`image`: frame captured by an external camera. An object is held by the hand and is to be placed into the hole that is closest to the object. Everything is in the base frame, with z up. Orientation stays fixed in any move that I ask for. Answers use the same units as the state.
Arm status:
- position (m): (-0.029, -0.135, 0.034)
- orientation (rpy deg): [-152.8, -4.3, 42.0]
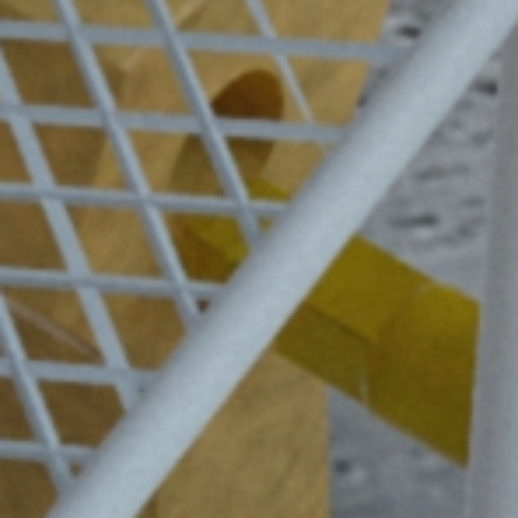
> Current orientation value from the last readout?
[-152.8, -4.3, 42.0]

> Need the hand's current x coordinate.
-0.029
